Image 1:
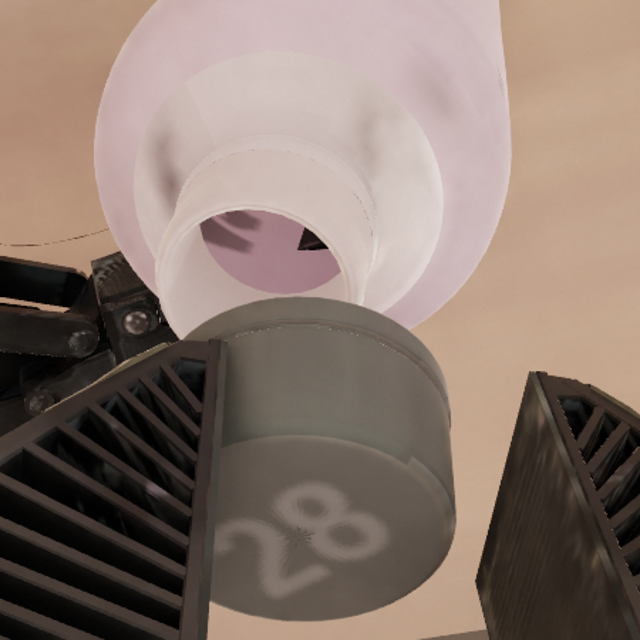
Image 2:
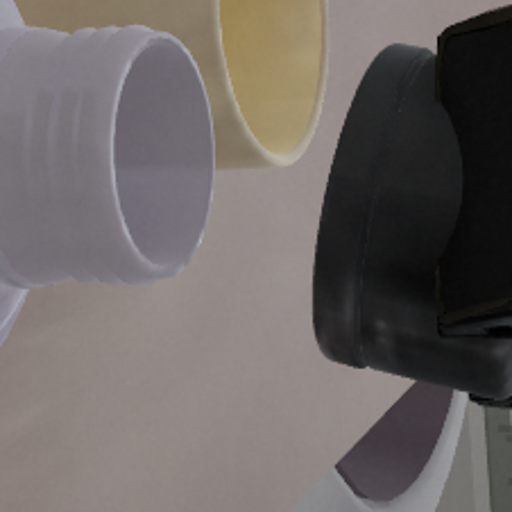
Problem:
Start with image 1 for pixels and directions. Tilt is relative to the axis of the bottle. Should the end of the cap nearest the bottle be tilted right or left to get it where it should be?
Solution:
right

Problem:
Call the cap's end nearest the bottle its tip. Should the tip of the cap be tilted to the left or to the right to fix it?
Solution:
The tip should be tilted to the right.

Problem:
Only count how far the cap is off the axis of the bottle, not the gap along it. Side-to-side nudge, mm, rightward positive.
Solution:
-8.3 mm

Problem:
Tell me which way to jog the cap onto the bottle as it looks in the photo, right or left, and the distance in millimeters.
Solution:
Left, 8.3 millimeters

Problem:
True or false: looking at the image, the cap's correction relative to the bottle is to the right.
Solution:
False

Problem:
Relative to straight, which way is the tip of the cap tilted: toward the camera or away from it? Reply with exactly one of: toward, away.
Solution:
toward

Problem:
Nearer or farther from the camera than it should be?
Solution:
farther
